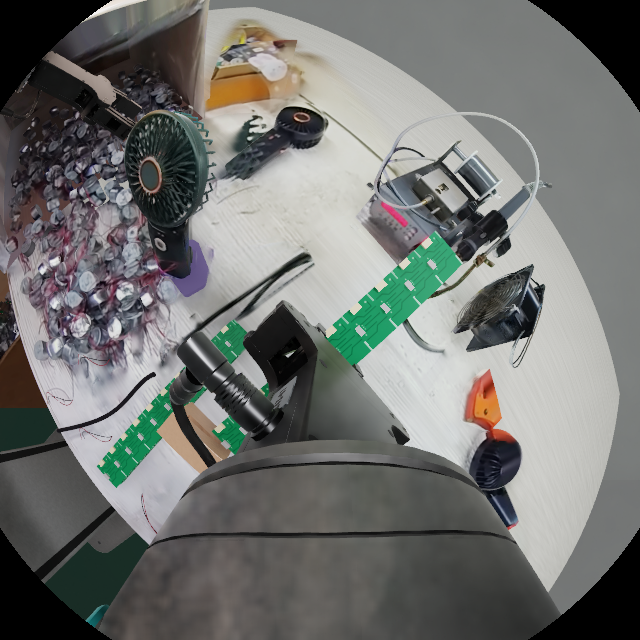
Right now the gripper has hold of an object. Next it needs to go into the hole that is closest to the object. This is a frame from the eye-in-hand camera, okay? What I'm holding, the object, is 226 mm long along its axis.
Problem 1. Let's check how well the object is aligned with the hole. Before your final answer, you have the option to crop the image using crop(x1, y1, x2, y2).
crop(160, 390, 270, 500)
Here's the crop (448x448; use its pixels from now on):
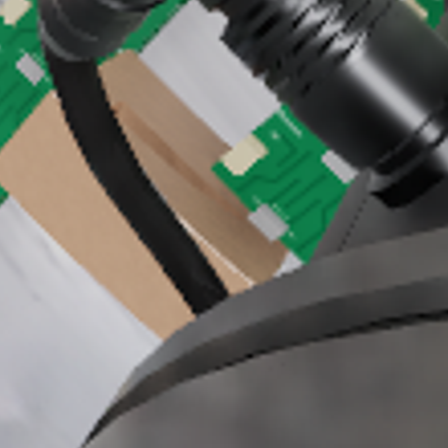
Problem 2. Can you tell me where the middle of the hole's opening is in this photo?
(178, 165)
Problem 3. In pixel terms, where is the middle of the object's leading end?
(263, 226)
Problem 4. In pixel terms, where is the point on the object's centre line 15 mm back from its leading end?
(310, 189)
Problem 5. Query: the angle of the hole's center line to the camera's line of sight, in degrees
63°
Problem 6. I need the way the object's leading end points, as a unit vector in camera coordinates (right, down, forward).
[-0.74, 0.67, 0.08]
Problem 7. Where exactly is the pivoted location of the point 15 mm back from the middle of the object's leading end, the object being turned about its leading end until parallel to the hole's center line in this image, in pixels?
(310, 178)
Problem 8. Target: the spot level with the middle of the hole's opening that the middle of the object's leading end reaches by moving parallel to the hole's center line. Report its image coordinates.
(253, 236)
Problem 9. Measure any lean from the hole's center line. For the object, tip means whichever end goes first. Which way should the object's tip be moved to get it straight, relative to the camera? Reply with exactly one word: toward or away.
toward
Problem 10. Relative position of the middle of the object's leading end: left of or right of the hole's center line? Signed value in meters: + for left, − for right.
-0.0202
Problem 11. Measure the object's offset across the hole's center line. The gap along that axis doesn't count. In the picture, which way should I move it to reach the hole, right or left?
left
